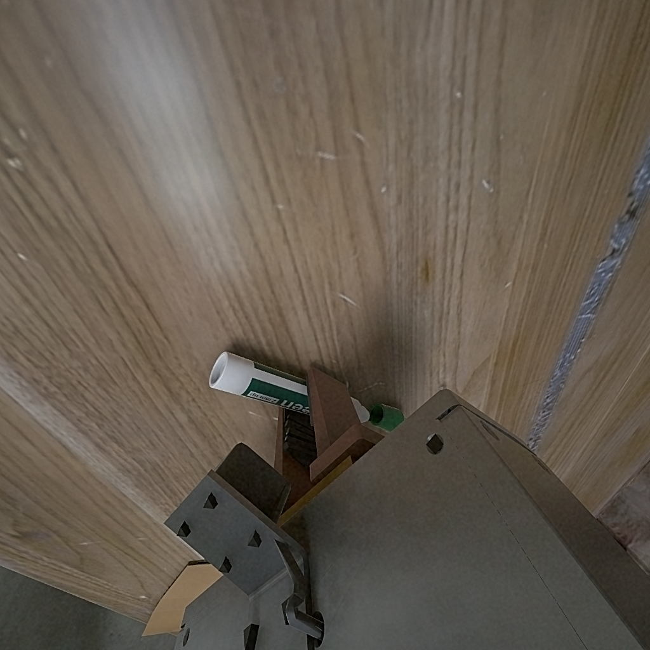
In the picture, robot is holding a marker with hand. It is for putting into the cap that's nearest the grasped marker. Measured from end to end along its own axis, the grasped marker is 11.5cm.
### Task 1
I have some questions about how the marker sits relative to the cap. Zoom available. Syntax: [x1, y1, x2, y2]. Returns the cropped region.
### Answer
[310, 370, 410, 470]
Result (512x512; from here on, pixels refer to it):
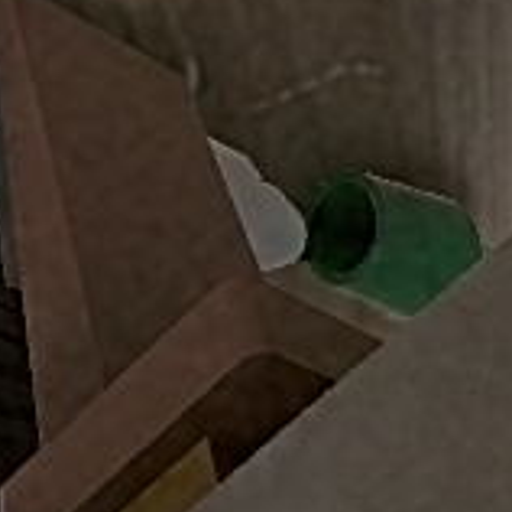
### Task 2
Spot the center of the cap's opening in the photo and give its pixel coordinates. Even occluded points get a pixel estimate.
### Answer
(341, 227)
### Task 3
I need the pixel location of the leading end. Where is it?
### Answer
(319, 247)
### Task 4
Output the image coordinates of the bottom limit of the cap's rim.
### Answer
(329, 272)
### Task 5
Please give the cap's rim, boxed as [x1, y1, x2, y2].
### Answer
[309, 181, 375, 273]
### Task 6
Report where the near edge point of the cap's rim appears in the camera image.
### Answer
(373, 238)
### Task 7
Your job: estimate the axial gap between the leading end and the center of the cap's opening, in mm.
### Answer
1.3 mm
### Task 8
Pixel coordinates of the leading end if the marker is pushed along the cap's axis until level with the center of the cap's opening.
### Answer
(326, 250)
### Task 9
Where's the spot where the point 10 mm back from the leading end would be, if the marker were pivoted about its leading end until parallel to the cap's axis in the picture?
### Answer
(267, 229)
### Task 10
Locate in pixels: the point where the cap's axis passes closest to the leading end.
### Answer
(335, 224)
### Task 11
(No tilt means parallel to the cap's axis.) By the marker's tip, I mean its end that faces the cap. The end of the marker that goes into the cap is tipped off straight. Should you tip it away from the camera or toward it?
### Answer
toward
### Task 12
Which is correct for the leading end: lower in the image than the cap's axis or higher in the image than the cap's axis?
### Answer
Lower
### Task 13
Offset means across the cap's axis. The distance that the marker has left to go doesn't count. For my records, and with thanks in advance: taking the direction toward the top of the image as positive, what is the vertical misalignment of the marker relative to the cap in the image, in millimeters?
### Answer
-3.7 mm
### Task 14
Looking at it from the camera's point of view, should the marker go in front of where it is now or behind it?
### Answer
front
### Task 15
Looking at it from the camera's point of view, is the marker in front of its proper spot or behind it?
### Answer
behind
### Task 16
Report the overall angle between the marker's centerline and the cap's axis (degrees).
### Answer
6°
